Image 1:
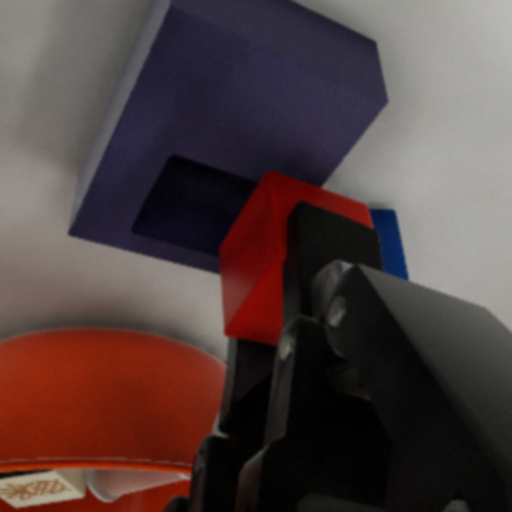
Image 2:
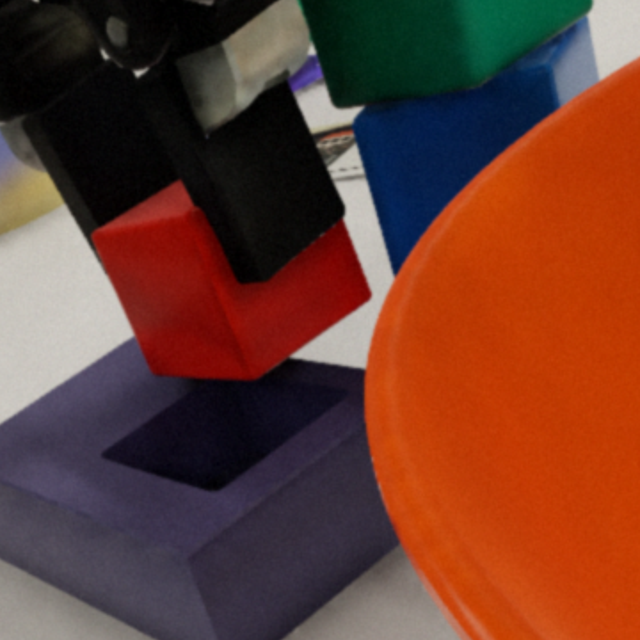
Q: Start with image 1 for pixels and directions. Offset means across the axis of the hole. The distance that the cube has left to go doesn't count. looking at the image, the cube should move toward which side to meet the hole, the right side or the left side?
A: the left side

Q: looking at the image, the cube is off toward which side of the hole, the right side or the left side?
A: the right side

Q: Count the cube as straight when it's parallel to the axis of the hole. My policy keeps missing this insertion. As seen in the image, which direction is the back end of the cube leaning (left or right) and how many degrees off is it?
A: Right, 2.6 degrees

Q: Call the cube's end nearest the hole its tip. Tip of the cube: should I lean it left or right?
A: Right.

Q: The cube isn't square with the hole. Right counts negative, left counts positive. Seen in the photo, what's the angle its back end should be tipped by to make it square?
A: 2.6°

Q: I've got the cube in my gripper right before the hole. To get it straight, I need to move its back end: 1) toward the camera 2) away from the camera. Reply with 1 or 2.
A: 2
